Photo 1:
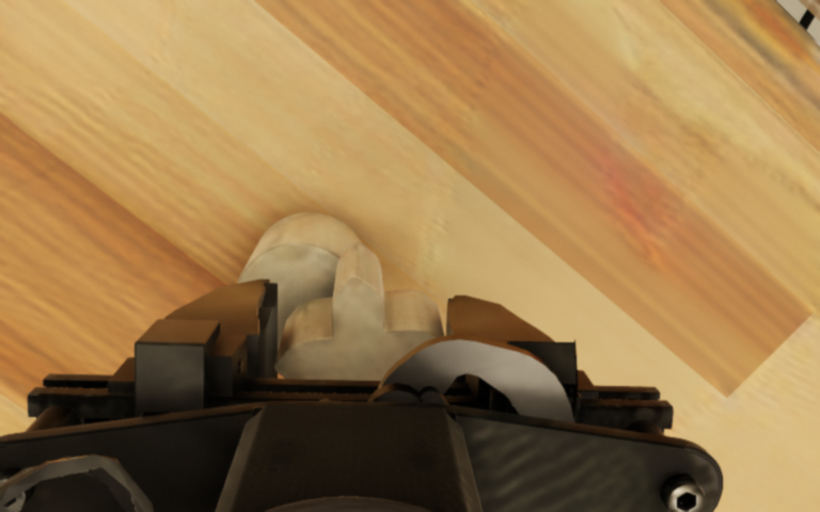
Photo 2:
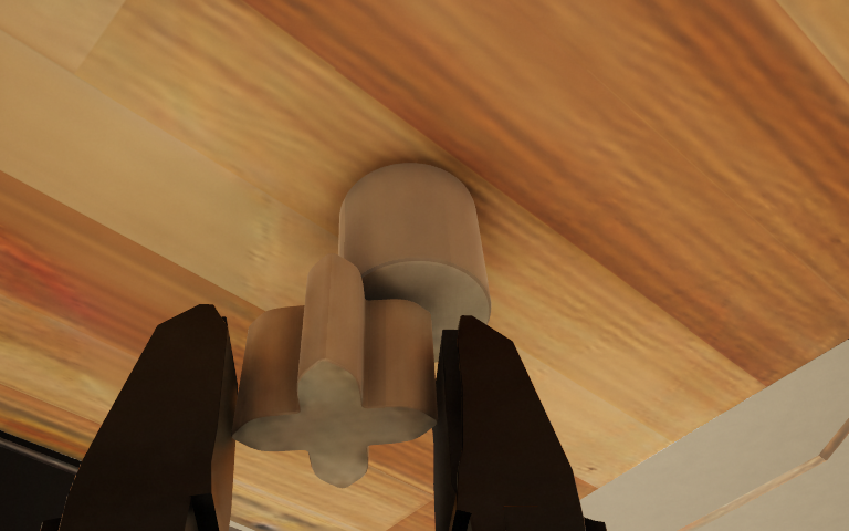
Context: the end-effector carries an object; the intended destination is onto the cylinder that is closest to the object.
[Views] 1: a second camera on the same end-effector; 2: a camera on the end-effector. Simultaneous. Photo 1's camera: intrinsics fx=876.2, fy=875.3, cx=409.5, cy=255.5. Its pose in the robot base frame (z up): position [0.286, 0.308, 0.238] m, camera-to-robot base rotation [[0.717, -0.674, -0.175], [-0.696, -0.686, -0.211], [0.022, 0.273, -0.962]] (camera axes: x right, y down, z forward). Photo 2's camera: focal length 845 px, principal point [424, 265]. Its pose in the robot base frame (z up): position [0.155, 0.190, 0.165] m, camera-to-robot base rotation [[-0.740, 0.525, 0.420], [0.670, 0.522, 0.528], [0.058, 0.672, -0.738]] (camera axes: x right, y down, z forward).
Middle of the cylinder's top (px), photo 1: [299, 305]
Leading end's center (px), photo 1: [362, 314]
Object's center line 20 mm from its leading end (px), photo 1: [361, 349]
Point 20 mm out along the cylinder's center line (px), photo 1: [289, 338]
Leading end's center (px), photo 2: [339, 321]
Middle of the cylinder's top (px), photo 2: [414, 316]
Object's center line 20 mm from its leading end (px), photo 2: [335, 408]
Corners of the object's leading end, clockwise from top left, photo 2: [244, 328], [330, 248], [435, 314], [347, 383]
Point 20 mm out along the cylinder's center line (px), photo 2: [420, 401]
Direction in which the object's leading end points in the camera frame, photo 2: [-0.04, -0.67, 0.75]
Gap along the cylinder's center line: 2 mm
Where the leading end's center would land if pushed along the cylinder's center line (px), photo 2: [340, 312]
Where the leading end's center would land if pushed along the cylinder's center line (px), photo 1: [362, 311]
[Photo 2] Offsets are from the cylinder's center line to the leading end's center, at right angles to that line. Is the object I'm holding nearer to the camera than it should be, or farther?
It's nearer than it should be.
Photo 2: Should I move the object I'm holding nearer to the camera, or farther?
I should move it farther.
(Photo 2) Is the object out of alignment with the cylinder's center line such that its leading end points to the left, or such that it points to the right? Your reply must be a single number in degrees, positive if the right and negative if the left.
1
